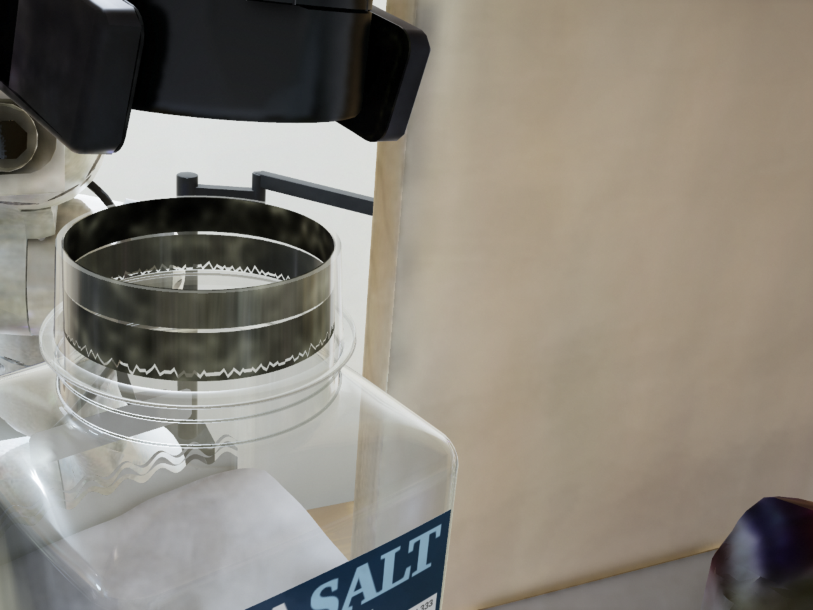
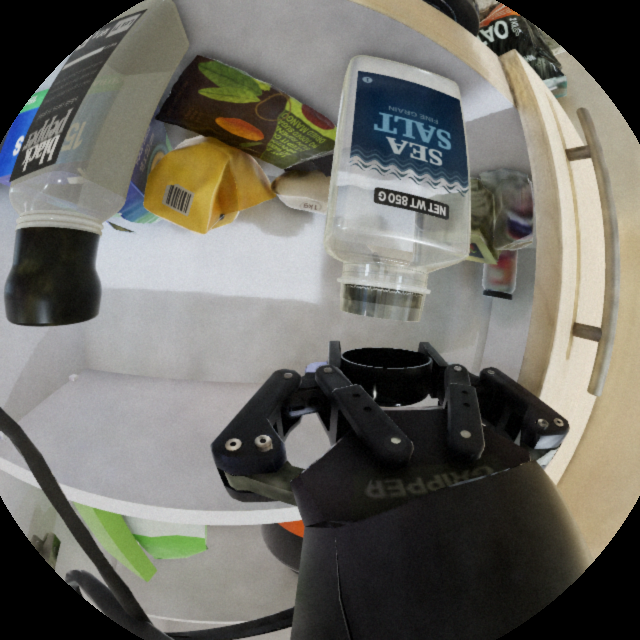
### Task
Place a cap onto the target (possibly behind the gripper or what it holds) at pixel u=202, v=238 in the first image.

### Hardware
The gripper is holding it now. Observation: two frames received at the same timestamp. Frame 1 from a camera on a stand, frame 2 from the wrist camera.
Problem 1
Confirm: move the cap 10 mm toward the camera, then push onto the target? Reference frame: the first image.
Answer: Not yet. Tilt the cap's back end 3° left and 5° toward the camera, pivoting on its leading end. Then make that move, and slide it straight on.
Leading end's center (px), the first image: [204, 95]
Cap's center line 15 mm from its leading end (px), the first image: [209, 5]
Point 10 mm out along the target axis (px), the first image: [202, 182]
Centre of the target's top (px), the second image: [379, 314]
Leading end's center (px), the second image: [386, 356]
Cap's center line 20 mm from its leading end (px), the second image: [383, 388]
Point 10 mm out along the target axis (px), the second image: [377, 331]
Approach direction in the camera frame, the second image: [0.11, -0.98, -0.13]
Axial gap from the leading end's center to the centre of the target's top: 23 mm
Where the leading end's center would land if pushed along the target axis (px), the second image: [392, 317]
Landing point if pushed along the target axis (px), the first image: [204, 219]
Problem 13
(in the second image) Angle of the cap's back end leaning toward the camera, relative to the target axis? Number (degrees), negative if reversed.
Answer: 1
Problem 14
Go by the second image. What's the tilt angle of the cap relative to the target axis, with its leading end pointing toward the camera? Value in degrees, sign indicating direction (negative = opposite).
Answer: -1
